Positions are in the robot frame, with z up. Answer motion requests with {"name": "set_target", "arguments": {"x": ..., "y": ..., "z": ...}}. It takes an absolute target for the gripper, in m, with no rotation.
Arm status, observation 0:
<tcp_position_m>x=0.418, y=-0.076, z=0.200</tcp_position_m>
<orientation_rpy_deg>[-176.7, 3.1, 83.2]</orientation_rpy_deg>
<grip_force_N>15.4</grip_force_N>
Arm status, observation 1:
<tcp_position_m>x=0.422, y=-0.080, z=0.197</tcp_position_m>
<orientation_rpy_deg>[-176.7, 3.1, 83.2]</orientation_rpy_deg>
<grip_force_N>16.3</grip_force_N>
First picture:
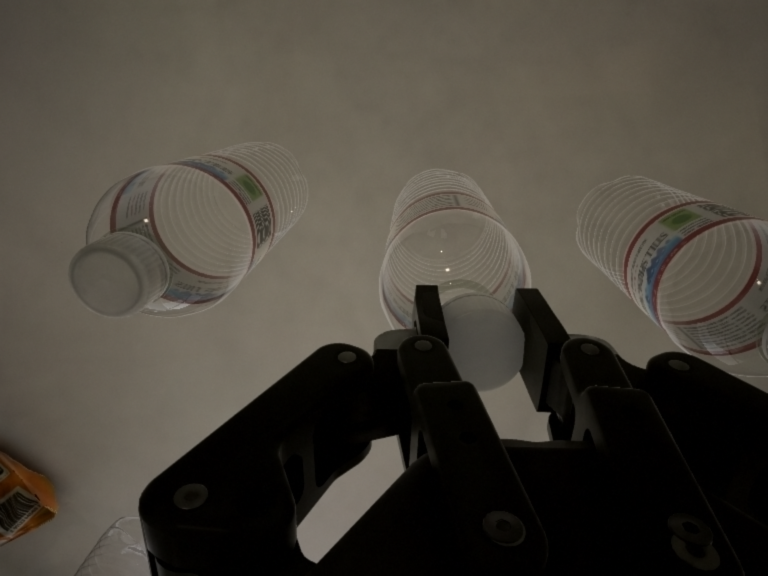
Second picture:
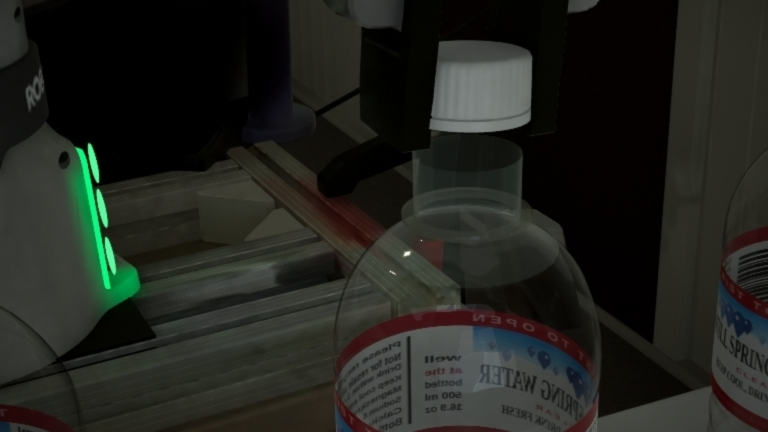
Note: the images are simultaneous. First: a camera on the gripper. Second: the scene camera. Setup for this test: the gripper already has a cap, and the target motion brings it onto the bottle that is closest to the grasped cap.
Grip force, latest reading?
16.3 N
